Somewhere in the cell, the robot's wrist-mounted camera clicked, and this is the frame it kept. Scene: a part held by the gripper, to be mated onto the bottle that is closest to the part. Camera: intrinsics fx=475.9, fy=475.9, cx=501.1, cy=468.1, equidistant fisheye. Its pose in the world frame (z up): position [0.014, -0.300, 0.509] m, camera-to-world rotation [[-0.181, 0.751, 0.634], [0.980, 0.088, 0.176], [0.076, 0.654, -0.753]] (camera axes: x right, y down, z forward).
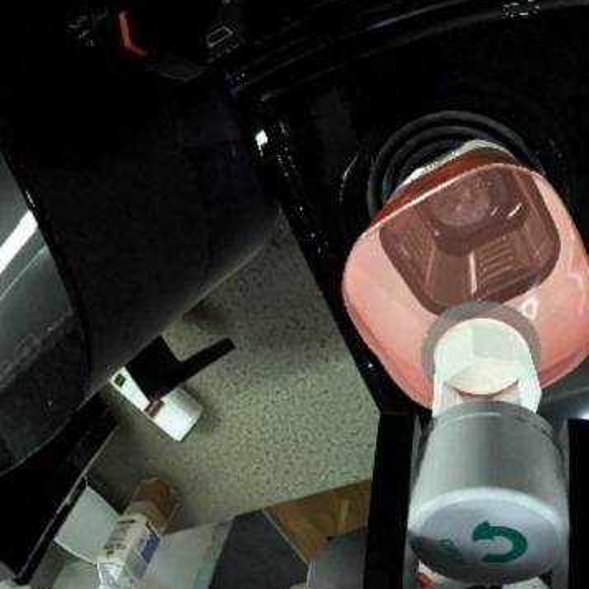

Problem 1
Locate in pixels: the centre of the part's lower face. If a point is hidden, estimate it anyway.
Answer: (490, 458)
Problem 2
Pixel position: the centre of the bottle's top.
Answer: (487, 404)
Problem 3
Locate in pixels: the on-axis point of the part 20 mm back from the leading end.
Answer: (488, 532)
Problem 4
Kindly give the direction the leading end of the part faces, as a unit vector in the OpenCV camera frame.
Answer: [0.00, -0.71, 0.71]
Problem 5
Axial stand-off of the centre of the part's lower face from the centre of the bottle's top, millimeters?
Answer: 14.9 mm
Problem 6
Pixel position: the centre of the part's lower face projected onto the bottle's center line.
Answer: (490, 443)
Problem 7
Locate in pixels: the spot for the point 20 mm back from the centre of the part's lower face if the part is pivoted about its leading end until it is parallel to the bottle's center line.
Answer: (496, 527)
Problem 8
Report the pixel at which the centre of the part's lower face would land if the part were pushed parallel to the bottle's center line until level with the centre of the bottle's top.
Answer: (486, 418)
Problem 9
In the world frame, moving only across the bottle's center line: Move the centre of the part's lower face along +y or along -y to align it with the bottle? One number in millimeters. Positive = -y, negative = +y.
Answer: 0.5
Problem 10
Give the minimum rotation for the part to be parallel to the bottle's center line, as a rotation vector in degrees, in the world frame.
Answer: [-3, -5, 0]
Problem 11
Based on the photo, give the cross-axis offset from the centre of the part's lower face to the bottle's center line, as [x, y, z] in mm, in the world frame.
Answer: [-4.0, -0.5, 0.0]
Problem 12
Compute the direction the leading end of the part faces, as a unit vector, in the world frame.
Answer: [-0.08, 0.06, -0.99]
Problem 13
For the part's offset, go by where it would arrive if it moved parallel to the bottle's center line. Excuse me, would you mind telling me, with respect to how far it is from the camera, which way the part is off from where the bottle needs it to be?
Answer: Too far from the camera
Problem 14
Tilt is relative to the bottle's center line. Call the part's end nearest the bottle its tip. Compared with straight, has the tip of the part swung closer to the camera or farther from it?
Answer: closer
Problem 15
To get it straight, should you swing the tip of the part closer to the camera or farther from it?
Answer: farther
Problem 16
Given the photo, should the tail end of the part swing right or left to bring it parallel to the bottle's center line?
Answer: Right
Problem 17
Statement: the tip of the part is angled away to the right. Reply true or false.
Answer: true
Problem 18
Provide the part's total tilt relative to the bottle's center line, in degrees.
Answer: 6°
